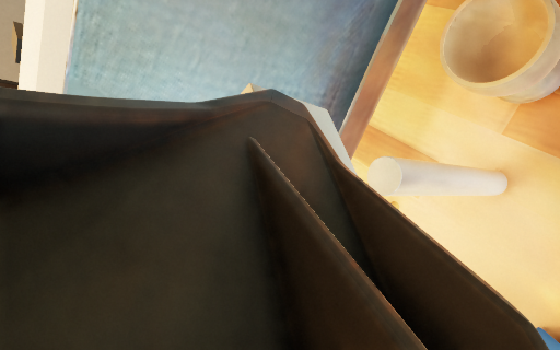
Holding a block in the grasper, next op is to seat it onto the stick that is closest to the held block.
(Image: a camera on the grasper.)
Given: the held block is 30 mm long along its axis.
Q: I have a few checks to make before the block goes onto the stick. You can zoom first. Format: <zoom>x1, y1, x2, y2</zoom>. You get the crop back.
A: <zoom>240, 60, 460, 280</zoom>
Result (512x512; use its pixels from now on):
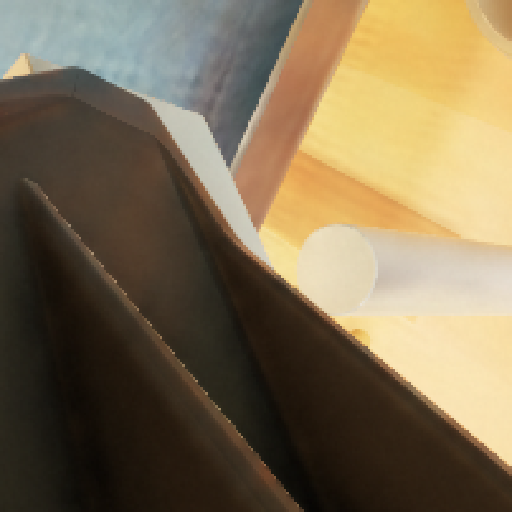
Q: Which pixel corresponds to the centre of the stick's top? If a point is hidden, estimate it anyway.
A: (333, 269)
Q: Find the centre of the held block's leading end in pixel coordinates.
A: (166, 258)
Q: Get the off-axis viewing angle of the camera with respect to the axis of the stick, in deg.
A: 32°
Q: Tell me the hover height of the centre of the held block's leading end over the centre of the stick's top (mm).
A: 35.8 mm
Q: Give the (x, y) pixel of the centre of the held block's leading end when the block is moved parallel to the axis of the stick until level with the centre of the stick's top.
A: (317, 268)
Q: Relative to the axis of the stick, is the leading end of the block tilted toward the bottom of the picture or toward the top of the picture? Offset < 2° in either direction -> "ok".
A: down
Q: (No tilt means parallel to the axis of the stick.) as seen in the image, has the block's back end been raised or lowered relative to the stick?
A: it's been raised.
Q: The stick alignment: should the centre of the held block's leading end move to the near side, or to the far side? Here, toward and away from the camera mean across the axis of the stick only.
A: near side
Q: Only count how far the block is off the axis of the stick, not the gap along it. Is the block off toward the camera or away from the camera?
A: away from the camera
